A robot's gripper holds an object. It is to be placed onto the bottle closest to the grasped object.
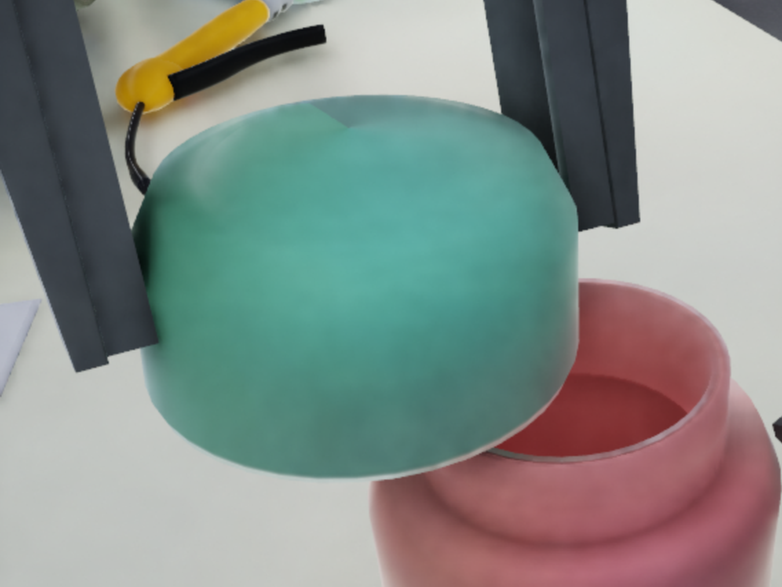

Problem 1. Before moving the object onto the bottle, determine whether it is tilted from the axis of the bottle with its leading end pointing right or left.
left

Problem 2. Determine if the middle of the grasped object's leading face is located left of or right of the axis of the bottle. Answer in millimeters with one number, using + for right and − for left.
-35

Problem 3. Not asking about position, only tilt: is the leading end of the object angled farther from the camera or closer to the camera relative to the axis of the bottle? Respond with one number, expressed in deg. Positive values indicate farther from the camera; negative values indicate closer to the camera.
-2.1

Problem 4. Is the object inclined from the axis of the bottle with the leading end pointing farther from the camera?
no

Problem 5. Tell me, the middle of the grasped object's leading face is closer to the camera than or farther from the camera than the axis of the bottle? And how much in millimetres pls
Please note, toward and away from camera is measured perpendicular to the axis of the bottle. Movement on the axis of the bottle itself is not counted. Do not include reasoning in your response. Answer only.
closer, 1 mm

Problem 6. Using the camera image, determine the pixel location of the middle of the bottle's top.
(567, 362)

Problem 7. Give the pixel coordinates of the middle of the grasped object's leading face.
(365, 350)

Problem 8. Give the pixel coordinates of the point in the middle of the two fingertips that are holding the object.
(372, 332)

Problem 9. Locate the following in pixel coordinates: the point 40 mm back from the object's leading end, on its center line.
(349, 133)

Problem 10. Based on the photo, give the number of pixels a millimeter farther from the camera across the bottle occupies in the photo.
3.4

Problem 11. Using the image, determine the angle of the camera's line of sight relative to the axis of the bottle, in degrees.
53.0°

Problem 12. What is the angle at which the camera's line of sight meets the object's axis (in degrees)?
56.5°

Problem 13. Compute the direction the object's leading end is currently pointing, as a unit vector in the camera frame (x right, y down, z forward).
[0.02, 0.85, 0.53]

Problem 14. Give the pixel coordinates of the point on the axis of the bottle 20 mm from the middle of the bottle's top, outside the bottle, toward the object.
(564, 266)

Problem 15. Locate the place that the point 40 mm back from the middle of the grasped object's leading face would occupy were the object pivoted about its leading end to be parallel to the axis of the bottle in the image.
(330, 138)

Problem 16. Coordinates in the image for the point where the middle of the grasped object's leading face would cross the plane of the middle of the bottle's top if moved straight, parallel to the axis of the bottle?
(371, 385)
